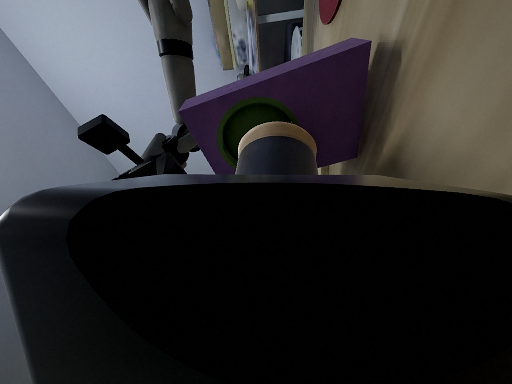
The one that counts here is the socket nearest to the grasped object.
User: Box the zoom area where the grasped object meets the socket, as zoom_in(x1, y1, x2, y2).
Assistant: zoom_in(190, 50, 370, 230)
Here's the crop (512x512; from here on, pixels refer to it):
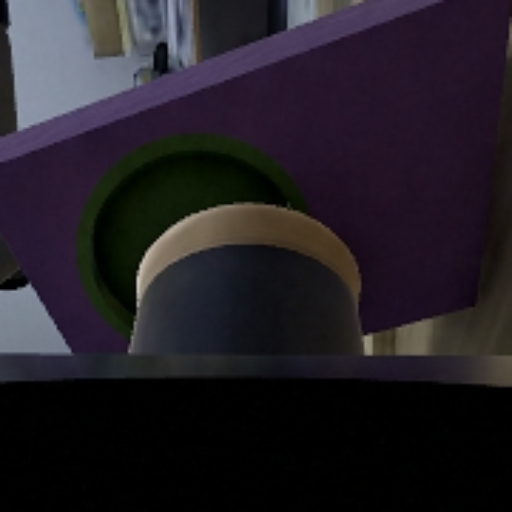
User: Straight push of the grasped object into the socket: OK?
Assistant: Not yet. Swing the grasped object's rear end 11 deg right and 13 deg closer to the camera, pivoting on its leading end. Shift the grasped object 16.6 mm left and 7.4 mm closer to the camera. Then push it straight in.
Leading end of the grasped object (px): [246, 292]
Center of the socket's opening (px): [195, 263]
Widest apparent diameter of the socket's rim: 210 px
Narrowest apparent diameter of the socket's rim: 196 px
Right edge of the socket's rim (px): [301, 238]
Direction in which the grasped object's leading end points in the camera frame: [0.08, -0.86, 0.50]
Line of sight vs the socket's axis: 29 deg
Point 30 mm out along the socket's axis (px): [201, 305]
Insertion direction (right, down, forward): [-0.06, -0.70, 0.72]
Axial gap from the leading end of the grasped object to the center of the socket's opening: 16.8 mm
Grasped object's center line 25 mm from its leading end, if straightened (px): [256, 332]
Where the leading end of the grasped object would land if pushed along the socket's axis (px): [240, 270]
